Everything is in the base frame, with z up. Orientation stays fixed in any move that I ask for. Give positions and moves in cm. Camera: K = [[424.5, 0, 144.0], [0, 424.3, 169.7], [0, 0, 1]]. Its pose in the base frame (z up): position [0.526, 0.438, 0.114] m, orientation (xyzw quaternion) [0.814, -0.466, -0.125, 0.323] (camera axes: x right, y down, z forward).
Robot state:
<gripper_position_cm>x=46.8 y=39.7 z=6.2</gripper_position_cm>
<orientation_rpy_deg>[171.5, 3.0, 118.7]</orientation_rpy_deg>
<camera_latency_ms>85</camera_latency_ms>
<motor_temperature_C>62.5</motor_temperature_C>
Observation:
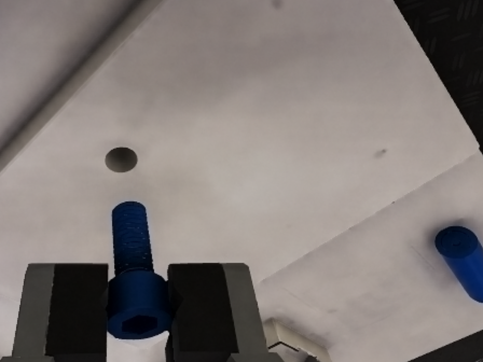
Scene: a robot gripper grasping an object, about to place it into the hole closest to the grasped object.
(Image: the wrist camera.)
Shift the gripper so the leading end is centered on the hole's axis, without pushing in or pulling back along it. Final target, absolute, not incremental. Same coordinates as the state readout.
x=46.5 y=39.6 z=6.2
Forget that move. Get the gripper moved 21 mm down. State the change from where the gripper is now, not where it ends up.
x=0.0 y=0.0 z=-2.1
